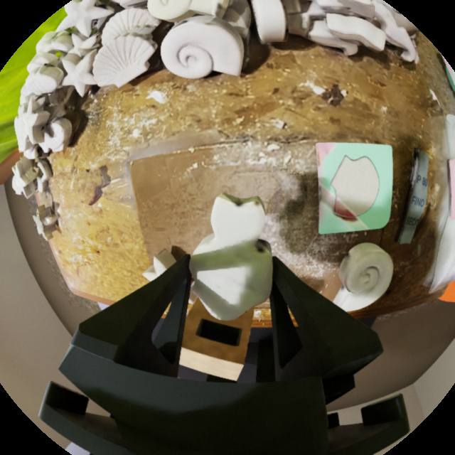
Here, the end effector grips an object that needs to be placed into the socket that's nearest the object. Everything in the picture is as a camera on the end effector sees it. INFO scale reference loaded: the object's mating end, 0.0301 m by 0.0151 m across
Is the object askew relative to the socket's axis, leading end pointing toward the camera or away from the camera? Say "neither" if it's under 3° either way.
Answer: neither

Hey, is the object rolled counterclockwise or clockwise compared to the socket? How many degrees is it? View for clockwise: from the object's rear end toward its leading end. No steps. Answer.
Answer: 0.4° counterclockwise

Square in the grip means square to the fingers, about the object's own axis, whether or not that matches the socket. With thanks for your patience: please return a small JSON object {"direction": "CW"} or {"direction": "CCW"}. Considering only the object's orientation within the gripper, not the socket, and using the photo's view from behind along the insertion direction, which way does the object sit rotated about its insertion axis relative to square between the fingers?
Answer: {"direction": "CW"}

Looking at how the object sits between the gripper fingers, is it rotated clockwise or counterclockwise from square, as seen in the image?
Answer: Clockwise

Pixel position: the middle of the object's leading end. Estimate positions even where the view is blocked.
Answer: (222, 313)

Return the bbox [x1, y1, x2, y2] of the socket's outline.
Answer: [195, 319, 240, 346]

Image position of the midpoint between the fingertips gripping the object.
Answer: (230, 263)

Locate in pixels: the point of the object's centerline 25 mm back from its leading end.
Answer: (227, 286)

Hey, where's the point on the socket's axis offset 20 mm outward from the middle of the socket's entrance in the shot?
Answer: (221, 316)

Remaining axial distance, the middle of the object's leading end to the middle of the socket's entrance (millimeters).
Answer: 26.1 mm

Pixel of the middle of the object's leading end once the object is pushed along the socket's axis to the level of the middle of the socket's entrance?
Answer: (218, 333)

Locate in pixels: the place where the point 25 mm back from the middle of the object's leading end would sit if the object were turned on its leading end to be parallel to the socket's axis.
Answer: (226, 286)
